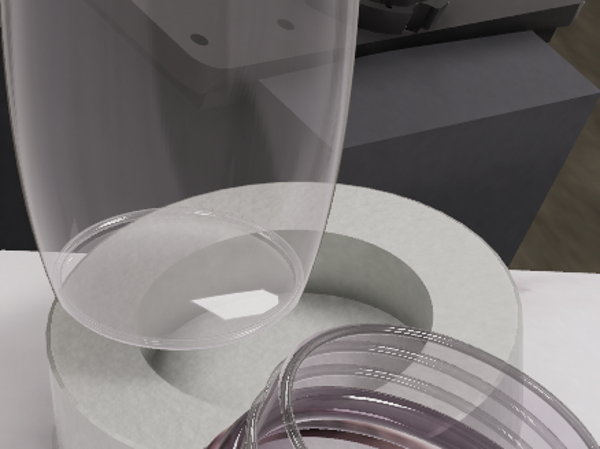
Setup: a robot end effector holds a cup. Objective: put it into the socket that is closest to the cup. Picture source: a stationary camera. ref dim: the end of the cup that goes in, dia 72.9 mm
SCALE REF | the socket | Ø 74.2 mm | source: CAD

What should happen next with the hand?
Swing the cup's back end 4 degrees left and 4 degrees toward the camera, pivoting on its leading end. Shift the cup 25.5 mm right and 7.6 mm toward the camera. Then push it straight in.
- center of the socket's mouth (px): [284, 317]
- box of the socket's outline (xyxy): [135, 229, 432, 412]
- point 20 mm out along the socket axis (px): [280, 253]
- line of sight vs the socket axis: 52 degrees
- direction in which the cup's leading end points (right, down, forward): [-0.05, 0.83, 0.56]
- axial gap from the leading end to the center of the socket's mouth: 7.9 mm
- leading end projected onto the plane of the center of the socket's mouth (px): [180, 307]
